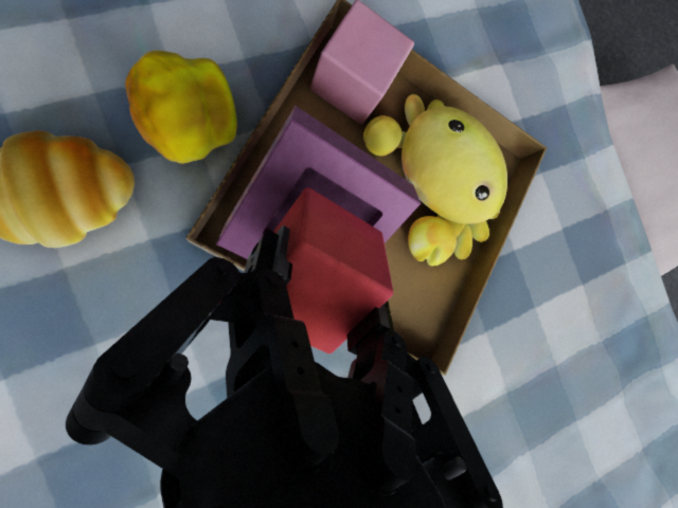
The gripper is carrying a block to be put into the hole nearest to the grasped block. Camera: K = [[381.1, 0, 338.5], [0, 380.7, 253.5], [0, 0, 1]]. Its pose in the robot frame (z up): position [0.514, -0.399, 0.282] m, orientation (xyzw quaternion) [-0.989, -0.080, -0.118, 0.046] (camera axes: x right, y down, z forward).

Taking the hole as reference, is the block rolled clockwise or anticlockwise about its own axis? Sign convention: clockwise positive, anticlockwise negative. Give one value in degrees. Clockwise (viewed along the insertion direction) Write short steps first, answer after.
Across its leading end, its midline runs from (281, 220) to (355, 261)
Matched to the hole, that would run from (280, 220) to (356, 261)
So it's rolled about 1° clockwise
Answer: 1

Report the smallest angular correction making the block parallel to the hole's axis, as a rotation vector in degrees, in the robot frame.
[0, 0, 0]

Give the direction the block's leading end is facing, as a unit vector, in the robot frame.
[0.06, 0.67, -0.74]

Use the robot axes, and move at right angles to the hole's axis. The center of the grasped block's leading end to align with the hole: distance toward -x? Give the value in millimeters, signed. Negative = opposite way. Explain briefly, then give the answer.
Move to the right ≈ 0.4 mm, along [0.98, 0.11, 0.19]
Move further from the camera ≈ -3.7 mm, along [0.21, -0.74, -0.64]
x: 0.4 × 0.98 + -3.7 × 0.21 = -0.4 mm
Answer: 0.4

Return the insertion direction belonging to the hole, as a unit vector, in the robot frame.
[0.07, 0.67, -0.74]

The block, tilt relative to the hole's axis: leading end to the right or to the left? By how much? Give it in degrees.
1 degree left

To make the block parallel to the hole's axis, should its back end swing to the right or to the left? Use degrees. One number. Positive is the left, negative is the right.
1

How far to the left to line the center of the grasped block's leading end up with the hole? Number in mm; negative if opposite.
-0.4

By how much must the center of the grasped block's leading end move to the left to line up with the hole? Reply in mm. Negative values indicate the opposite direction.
-0.4

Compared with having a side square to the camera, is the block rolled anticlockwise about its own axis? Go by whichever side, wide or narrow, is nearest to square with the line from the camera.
no

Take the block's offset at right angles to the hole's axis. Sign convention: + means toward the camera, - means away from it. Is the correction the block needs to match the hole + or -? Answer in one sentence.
The correction is +.

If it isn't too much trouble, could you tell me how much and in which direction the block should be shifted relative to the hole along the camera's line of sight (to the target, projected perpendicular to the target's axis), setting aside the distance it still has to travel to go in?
3.7 mm toward the camera
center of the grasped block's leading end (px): (320, 241)
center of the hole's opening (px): (321, 224)
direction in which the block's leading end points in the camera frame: [-0.02, -0.59, 0.80]
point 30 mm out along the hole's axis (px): (320, 255)
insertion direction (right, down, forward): [-0.01, -0.59, 0.81]
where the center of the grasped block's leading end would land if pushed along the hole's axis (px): (320, 229)
